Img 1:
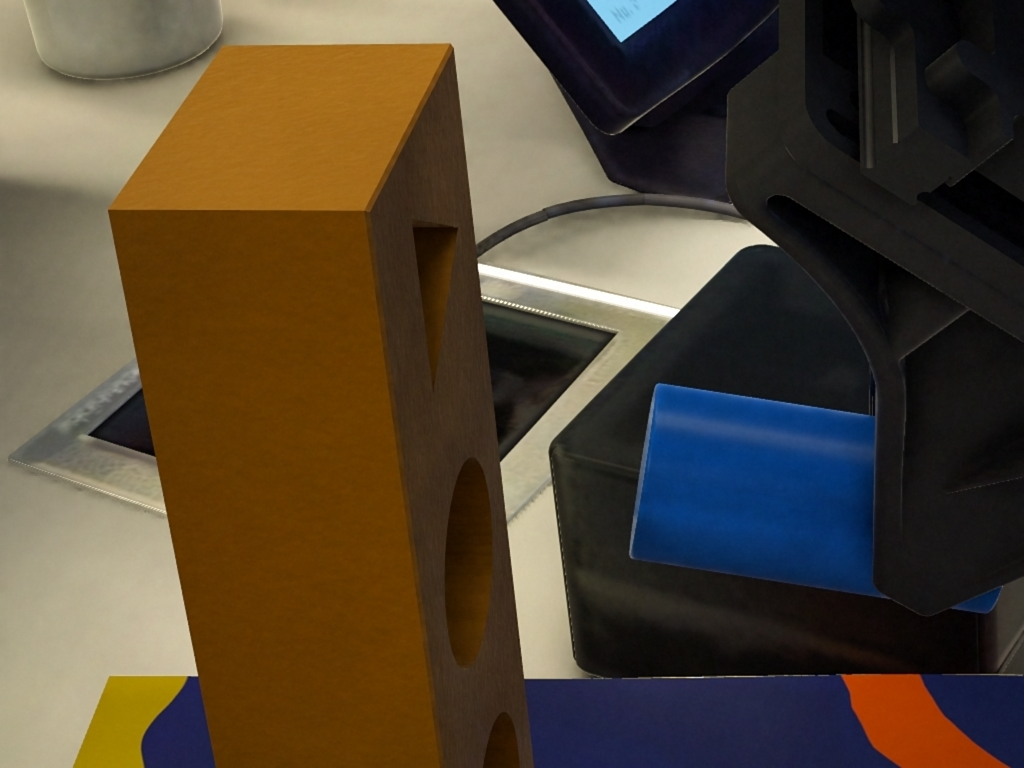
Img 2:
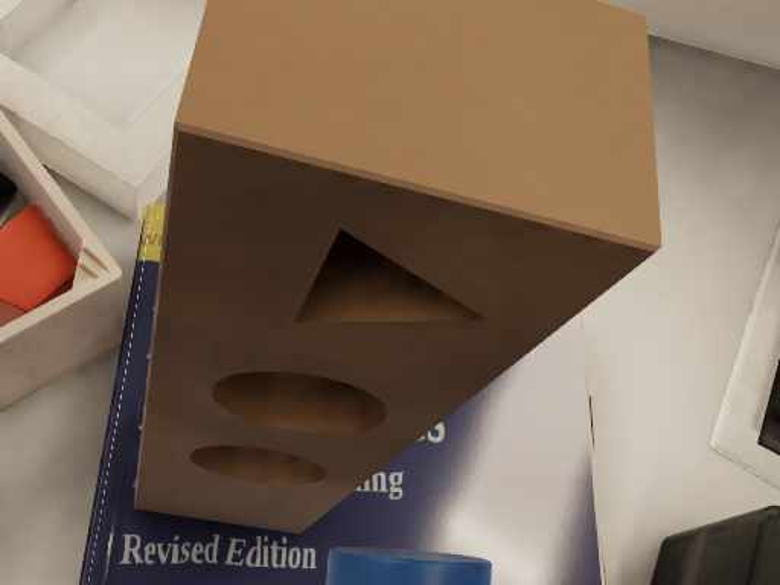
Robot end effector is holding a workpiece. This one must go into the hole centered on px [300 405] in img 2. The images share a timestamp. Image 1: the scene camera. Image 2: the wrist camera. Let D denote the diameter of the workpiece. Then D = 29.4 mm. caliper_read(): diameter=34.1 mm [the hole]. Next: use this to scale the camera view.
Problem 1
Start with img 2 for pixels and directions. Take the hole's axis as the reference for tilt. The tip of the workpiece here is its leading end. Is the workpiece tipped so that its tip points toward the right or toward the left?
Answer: Its tip points toward the left.
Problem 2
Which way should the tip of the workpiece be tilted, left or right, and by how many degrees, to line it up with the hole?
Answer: Right, 2 degrees
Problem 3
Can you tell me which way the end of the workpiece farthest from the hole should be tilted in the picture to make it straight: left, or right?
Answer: Left
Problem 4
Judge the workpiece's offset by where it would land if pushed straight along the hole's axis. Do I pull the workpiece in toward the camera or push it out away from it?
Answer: Pull it in toward the camera, 2.1 mm.
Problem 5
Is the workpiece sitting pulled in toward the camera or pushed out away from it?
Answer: Pushed out away from the camera, 2.1 mm.
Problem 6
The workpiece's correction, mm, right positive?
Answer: -23.6 mm
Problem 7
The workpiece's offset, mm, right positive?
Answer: 23.6 mm
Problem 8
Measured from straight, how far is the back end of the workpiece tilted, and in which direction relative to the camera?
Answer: 13°, away from the camera
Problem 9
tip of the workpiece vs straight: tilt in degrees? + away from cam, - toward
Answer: -13°
